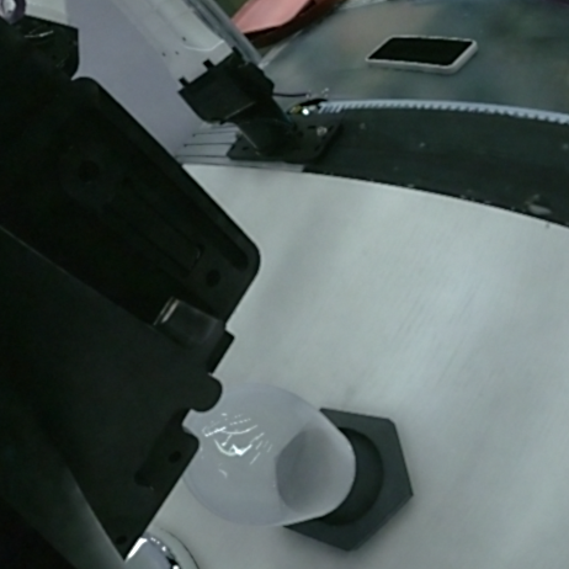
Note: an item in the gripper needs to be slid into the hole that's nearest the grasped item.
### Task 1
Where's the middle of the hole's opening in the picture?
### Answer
[334, 476]

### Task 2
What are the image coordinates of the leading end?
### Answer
[311, 470]

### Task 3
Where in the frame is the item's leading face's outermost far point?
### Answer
[275, 460]

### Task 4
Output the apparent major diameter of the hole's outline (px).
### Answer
101

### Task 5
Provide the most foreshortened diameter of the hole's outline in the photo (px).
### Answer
91

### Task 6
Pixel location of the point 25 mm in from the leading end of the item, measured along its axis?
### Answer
[291, 464]

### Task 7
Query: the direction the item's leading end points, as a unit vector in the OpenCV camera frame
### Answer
[0.63, 0.47, 0.62]

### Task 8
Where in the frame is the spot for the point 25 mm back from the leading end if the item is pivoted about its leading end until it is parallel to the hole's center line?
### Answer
[292, 465]

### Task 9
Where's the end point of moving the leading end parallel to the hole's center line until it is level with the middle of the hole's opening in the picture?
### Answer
[316, 471]

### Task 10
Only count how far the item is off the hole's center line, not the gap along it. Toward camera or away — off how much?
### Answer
13.6 mm away from the camera.

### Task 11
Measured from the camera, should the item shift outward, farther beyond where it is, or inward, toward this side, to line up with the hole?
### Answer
Inward

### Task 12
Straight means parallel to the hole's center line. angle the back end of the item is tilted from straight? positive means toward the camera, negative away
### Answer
-3°

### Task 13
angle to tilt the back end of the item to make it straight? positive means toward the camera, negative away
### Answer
+3°

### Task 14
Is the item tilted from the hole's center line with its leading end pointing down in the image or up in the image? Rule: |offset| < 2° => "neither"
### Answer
neither
